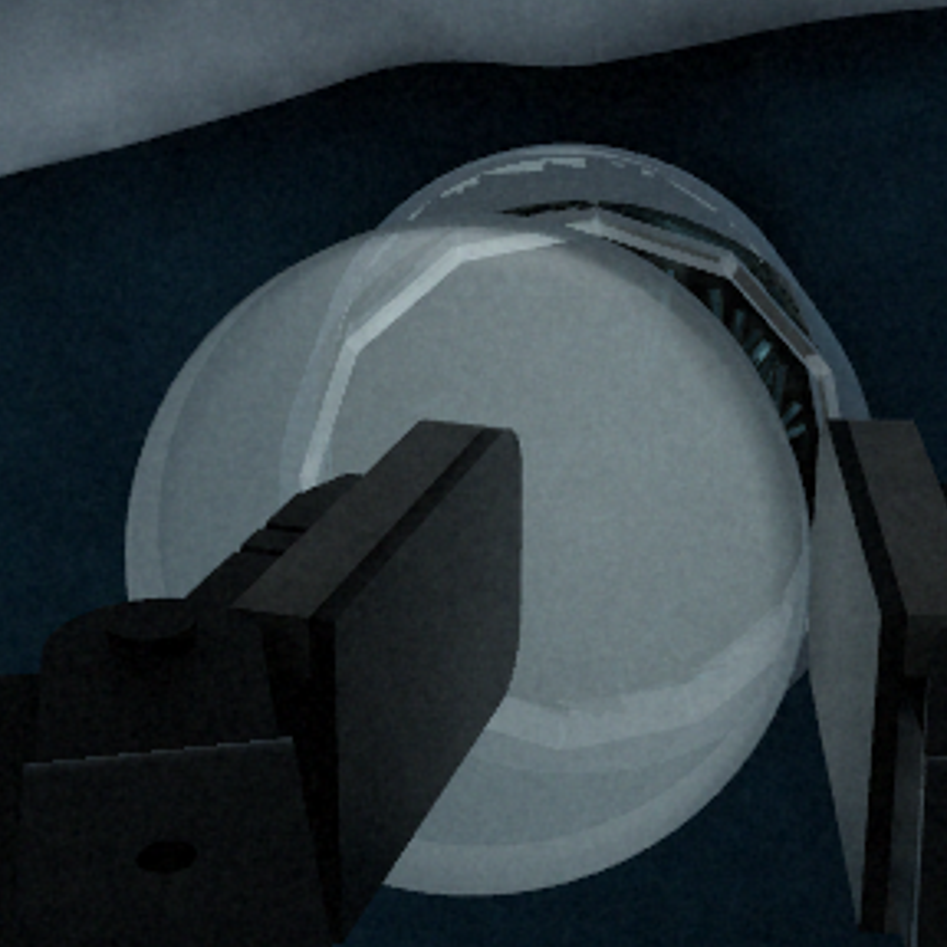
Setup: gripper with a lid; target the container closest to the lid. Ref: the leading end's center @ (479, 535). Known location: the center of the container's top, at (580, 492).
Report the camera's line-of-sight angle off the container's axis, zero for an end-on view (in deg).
18°

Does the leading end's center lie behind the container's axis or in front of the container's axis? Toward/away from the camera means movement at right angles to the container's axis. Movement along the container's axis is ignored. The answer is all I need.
Behind

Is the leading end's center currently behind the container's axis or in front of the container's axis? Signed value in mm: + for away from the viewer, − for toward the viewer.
1.6

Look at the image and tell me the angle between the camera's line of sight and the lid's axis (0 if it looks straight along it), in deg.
13°

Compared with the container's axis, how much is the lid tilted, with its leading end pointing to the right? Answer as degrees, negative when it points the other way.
4

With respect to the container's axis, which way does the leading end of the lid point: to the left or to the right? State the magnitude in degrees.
Right, 4°

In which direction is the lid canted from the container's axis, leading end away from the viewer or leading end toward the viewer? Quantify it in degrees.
Away, 7°

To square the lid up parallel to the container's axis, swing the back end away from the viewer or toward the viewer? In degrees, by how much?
Away, 7°

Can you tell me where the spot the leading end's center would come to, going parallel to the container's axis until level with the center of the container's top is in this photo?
(479, 516)

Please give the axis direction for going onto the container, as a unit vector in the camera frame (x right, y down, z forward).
[-0.05, -0.23, 0.97]

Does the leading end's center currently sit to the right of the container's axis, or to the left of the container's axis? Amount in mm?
Left, 8.7 mm

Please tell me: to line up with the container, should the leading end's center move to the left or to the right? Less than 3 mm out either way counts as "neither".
Right

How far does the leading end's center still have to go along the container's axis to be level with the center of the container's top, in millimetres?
5.2 mm
